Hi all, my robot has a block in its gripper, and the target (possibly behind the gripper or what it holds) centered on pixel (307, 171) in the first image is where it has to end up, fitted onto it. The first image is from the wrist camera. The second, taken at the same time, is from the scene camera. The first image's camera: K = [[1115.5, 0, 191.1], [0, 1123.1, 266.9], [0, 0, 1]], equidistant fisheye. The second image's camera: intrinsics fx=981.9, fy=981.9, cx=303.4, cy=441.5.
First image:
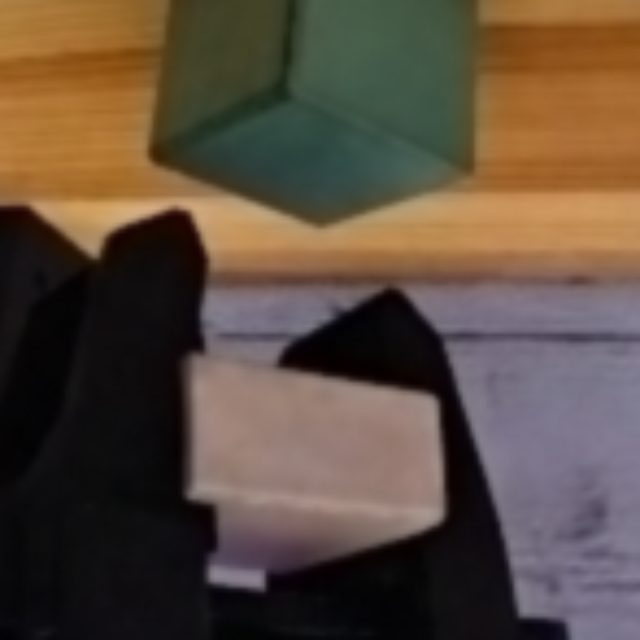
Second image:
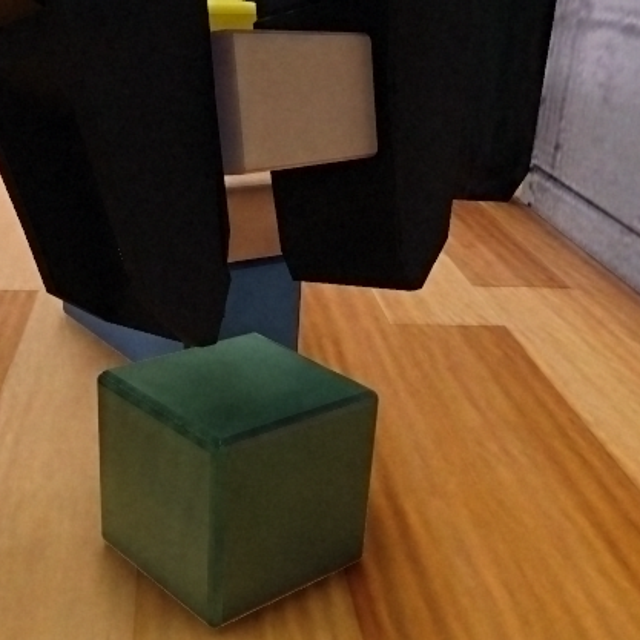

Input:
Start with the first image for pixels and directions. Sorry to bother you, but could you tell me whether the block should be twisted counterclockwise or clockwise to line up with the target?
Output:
Clockwise
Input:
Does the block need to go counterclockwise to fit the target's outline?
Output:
No
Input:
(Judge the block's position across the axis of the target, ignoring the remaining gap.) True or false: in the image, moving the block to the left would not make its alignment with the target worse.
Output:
False
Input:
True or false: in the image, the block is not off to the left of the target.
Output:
False
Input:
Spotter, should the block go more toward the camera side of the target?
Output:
No
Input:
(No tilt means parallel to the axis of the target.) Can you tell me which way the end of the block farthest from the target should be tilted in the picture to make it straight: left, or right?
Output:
Left
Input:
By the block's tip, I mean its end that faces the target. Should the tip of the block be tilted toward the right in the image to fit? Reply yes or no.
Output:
yes
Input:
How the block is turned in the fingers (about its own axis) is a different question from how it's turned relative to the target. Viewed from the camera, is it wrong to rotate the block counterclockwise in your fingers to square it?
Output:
Yes
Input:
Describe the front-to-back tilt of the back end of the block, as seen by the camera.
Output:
Leaning toward the camera
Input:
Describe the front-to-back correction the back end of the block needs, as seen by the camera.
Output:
Leaning away from the camera
